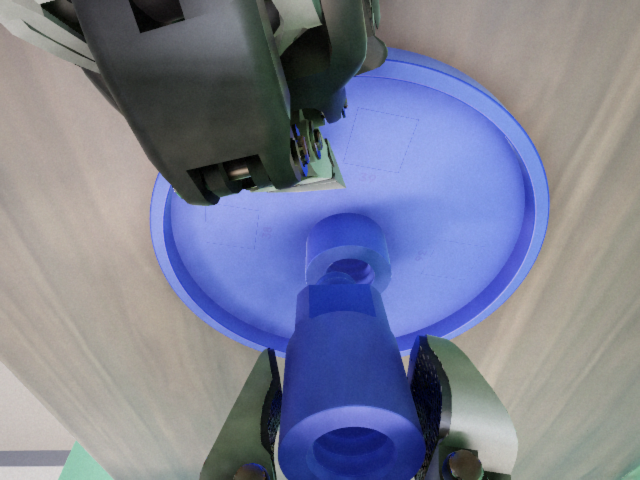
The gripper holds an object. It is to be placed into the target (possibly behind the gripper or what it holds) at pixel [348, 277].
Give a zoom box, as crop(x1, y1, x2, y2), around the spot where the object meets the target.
crop(180, 180, 480, 480)
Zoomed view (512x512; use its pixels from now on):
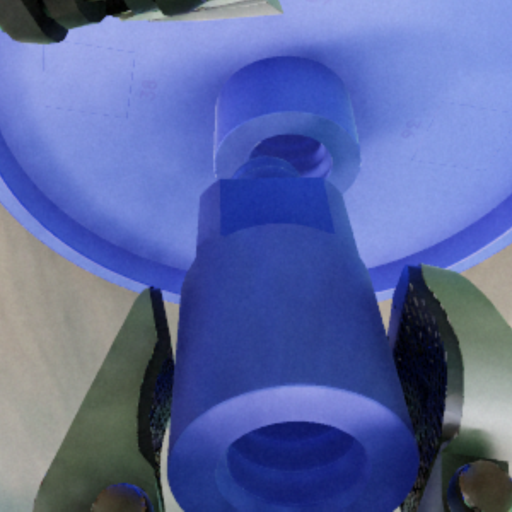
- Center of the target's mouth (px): (287,165)
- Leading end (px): (264,180)
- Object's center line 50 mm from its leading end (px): (276,304)
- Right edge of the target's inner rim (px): (332,163)
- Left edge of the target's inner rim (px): (243,168)
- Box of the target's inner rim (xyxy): [244, 134, 332, 195]
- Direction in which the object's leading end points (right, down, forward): [-0.02, -0.45, 0.89]
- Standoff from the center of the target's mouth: 5 mm
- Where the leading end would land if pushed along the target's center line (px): (263,166)
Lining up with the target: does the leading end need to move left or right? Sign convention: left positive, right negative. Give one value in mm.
-7
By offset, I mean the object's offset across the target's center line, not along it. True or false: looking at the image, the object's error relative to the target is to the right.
False
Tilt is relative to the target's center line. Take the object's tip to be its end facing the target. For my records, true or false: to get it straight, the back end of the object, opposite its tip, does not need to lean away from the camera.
False
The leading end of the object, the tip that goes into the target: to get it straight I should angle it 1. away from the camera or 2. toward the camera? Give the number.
2
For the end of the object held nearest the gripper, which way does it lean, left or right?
right
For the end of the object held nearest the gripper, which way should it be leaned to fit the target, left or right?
left
